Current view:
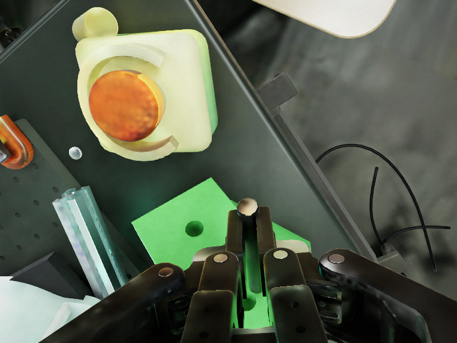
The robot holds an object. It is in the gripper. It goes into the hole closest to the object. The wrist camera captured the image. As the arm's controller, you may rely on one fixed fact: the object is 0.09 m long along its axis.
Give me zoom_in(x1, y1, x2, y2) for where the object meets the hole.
zoom_in(200, 243, 300, 343)
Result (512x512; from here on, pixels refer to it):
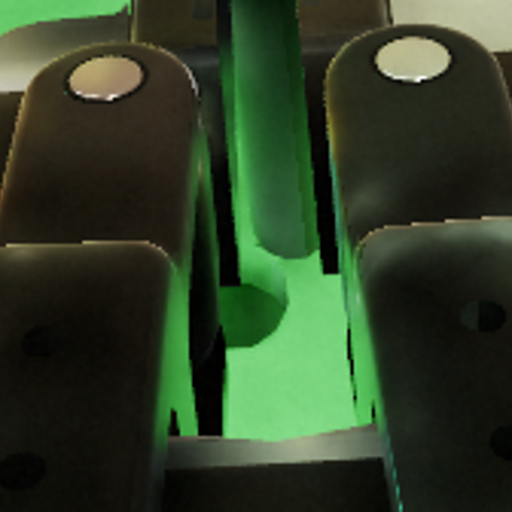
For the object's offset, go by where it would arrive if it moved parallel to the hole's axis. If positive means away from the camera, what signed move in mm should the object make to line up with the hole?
-5.0 mm
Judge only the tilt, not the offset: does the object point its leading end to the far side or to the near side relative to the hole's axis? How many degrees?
1° to the far side
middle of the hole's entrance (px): (232, 293)
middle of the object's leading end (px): (291, 226)
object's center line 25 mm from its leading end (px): (280, 136)
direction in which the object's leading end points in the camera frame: [0.11, 0.62, 0.77]
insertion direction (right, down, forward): [0.10, 0.64, 0.76]
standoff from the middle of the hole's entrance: 5.6 mm
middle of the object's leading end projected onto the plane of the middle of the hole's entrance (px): (293, 244)
